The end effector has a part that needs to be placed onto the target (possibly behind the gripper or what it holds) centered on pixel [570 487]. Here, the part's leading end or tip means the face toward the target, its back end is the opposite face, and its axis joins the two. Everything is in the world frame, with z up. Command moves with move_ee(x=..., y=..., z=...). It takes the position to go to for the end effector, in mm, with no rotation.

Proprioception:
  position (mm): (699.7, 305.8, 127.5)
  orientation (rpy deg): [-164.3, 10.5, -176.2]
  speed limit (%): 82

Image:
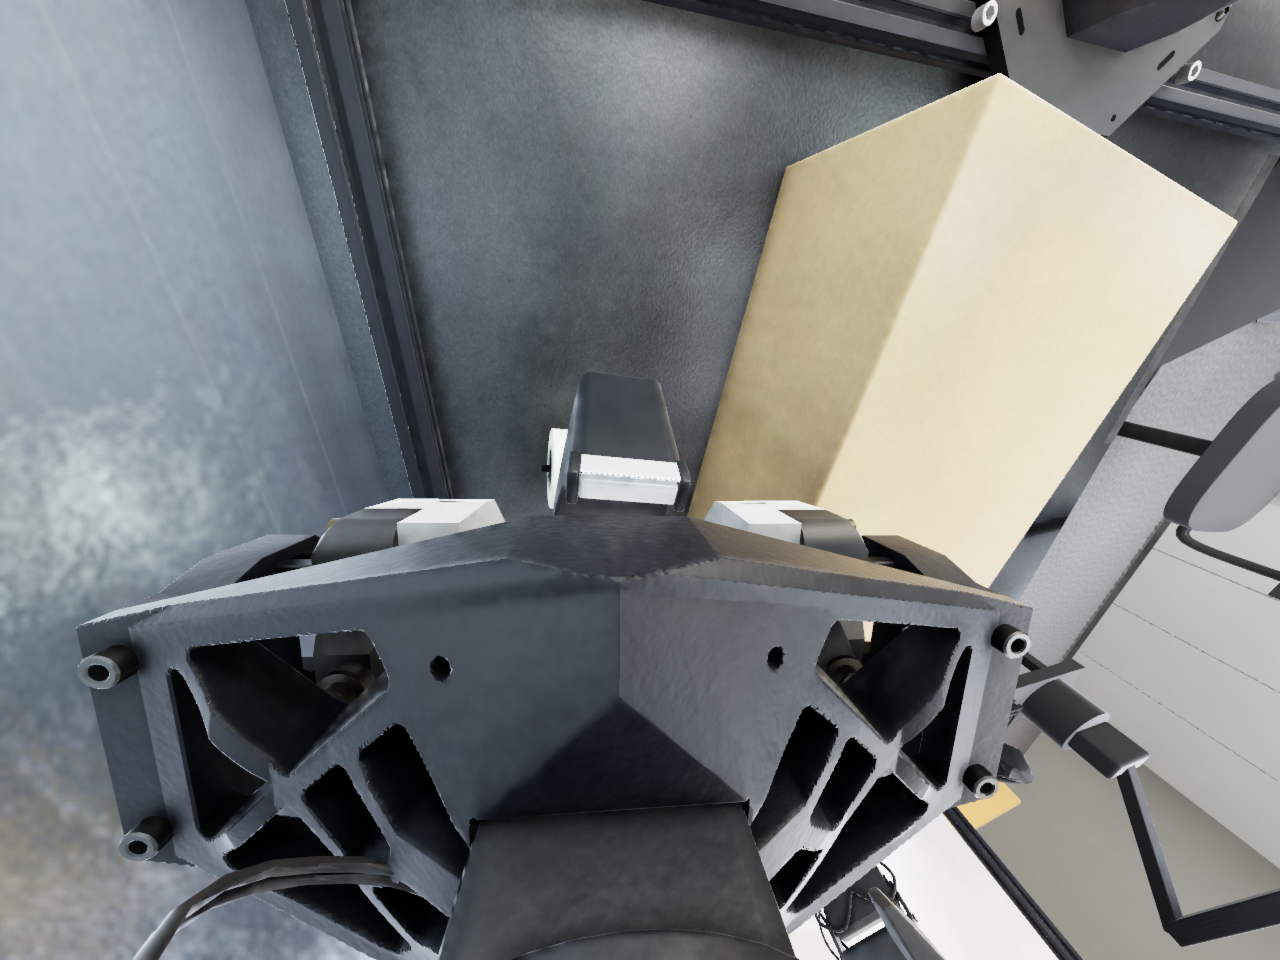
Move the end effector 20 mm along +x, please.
move_ee(x=719.7, y=305.8, z=127.5)
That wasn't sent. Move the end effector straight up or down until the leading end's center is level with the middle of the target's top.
move_ee(x=699.7, y=305.8, z=89.4)
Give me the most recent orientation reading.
[-164.3, 10.5, -176.2]
